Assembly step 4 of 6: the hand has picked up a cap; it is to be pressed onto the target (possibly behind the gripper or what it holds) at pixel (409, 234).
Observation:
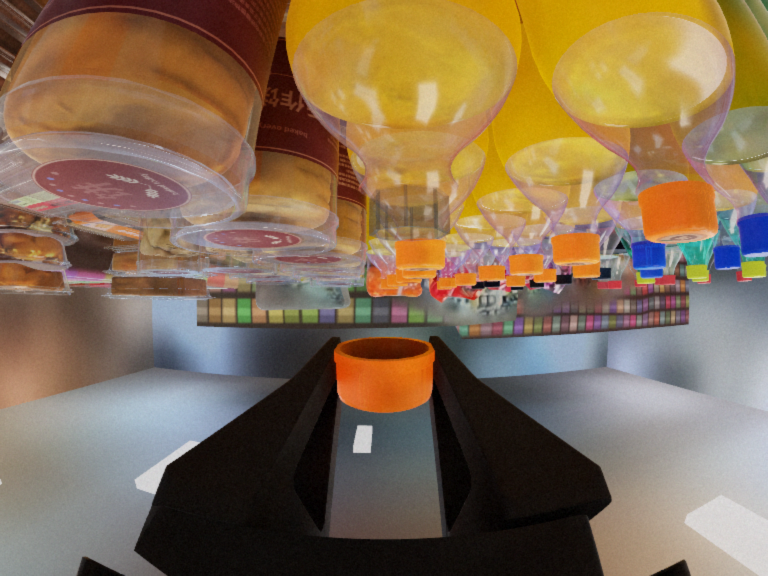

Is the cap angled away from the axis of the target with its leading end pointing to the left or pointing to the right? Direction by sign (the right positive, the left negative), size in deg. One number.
0
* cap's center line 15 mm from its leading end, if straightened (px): (384,393)
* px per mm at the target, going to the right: 3.1
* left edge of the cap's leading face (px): (334,346)
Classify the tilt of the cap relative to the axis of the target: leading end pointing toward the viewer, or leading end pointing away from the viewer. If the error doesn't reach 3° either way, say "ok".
toward
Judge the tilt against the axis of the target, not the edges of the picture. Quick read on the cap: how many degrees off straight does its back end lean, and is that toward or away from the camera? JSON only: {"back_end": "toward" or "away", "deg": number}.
{"back_end": "away", "deg": 6}
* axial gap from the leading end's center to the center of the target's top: 35.8 mm
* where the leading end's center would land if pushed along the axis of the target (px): (384,233)
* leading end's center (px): (384,347)
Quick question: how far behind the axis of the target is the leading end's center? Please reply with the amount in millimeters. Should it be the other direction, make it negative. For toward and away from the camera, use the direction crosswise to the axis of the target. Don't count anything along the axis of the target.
-2.7
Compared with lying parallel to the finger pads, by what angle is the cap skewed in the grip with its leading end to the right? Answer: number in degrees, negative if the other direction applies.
0
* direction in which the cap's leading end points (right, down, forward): [-0.01, -1.00, -0.07]
